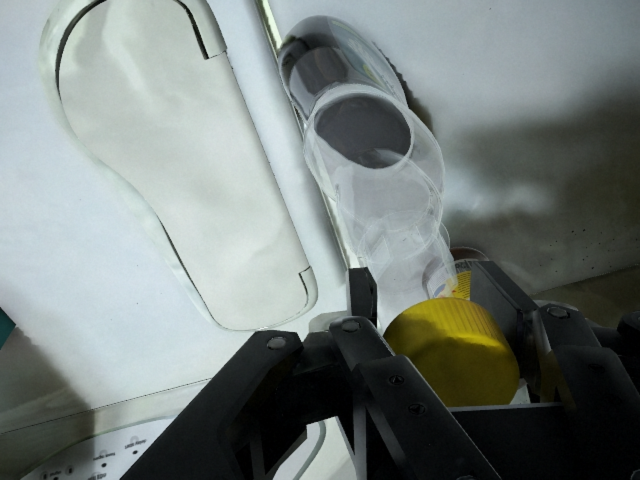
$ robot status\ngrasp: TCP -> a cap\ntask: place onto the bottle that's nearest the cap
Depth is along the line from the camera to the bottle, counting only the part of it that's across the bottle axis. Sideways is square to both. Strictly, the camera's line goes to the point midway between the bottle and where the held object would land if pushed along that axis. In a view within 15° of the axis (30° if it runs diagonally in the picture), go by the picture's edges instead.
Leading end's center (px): (439, 347)
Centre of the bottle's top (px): (415, 283)
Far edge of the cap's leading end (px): (454, 389)
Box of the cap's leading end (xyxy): [379, 296, 500, 392]
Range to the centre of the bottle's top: 16.6 cm
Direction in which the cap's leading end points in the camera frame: [-0.02, -0.45, 0.89]
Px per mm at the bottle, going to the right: 3.1
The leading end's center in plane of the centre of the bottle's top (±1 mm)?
No
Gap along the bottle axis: 26.8 mm
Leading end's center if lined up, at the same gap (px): (437, 343)
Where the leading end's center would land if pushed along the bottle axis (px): (417, 286)
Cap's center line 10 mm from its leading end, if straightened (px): (449, 374)
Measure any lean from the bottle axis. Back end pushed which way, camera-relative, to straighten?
Away from the camera.
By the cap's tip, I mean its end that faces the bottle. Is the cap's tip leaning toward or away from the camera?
It's leaning away from the camera.
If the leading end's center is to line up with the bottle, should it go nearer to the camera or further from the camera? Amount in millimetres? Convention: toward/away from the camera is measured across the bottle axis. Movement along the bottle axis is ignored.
1.6 mm nearer
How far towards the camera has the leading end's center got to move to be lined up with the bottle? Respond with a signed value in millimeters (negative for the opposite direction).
1.6
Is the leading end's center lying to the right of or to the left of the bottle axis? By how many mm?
0.1 mm right
